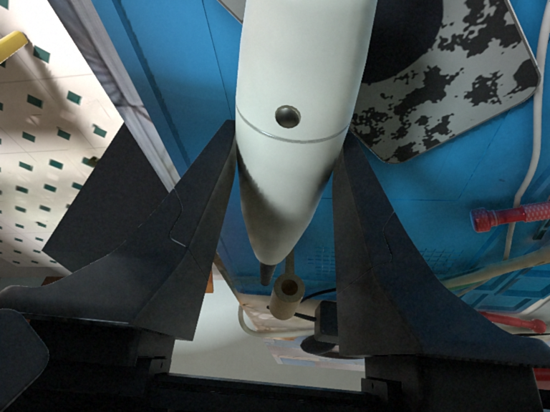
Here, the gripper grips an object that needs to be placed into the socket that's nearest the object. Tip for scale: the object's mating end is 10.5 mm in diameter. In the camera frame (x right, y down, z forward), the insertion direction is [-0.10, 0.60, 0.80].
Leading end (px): (265, 281)
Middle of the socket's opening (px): (289, 287)
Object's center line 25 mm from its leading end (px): (268, 263)
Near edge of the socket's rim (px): (287, 295)
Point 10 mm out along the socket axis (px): (291, 281)
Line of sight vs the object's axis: 23.7 deg
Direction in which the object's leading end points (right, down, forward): [-0.09, 0.60, 0.79]
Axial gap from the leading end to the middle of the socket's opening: 8.2 mm
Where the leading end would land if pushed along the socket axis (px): (264, 286)
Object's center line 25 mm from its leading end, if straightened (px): (268, 264)

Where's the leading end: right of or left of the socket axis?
Left

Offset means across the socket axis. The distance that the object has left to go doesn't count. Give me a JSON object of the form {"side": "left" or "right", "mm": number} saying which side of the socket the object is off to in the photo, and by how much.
{"side": "left", "mm": 16.4}

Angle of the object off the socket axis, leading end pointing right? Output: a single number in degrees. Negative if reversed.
0.8

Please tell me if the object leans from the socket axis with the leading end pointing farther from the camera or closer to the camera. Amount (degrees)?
0.1 deg closer

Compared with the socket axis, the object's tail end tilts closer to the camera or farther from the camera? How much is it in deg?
0.1 deg farther

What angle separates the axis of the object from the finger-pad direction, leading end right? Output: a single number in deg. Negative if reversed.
-1.0

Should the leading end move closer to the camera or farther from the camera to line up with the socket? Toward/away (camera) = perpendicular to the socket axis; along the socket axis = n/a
Farther
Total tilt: 0.8 deg
